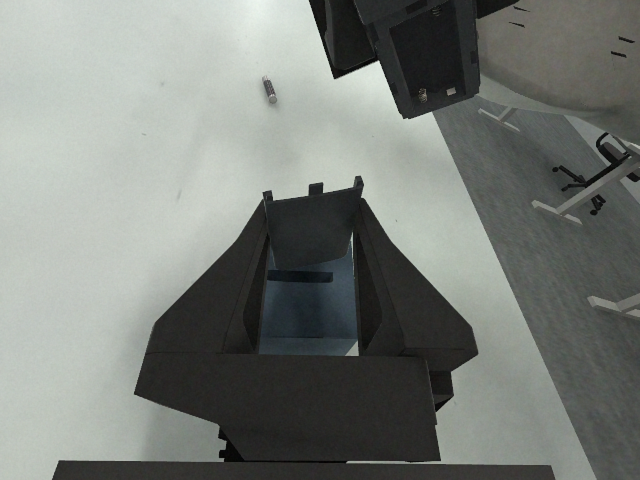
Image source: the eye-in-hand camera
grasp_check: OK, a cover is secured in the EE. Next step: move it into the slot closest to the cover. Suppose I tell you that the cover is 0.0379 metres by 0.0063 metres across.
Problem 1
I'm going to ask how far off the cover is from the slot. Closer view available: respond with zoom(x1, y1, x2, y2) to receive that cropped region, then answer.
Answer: zoom(190, 170, 370, 350)
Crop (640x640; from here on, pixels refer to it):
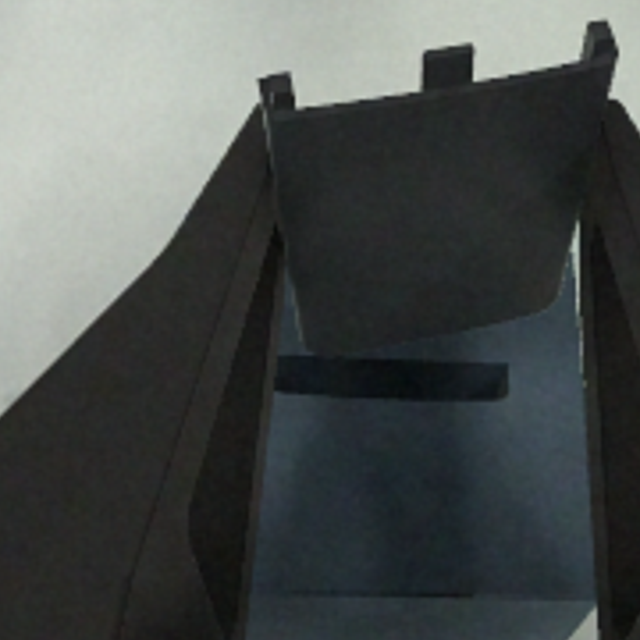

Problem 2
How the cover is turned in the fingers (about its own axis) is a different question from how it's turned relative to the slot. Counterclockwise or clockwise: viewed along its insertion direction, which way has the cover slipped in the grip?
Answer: It has slipped counterclockwise in the grip.

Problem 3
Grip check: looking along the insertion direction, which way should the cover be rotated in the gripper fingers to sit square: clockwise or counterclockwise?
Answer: Clockwise

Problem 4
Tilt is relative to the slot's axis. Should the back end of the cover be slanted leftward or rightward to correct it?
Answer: It should be slanted rightward.

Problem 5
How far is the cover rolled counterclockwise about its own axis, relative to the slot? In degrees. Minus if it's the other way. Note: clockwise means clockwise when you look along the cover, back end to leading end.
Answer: 13

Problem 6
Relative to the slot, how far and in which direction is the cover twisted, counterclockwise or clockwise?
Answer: It's twisted 13° counterclockwise.

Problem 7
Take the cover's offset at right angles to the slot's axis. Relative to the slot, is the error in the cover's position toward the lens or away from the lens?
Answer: Away from the lens

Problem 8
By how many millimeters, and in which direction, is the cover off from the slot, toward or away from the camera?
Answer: 2.8 mm away from the camera

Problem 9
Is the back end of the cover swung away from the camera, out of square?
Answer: No

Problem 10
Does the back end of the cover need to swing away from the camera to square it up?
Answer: Yes

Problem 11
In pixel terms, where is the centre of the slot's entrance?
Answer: (386, 379)

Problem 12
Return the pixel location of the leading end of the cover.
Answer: (430, 323)

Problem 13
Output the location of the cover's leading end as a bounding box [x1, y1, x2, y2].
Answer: [306, 284, 549, 360]

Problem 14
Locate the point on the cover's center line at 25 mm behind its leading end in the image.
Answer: (435, 233)

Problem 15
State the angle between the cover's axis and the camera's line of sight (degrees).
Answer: 27

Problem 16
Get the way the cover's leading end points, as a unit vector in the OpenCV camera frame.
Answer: [-0.05, 0.51, 0.86]

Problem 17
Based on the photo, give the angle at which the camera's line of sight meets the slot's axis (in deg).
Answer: 26

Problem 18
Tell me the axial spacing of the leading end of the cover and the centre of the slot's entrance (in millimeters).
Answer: 15.4

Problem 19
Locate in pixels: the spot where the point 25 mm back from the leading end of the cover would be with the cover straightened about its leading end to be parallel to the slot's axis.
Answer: (450, 231)

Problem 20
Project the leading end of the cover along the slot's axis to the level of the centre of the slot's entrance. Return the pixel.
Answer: (420, 369)
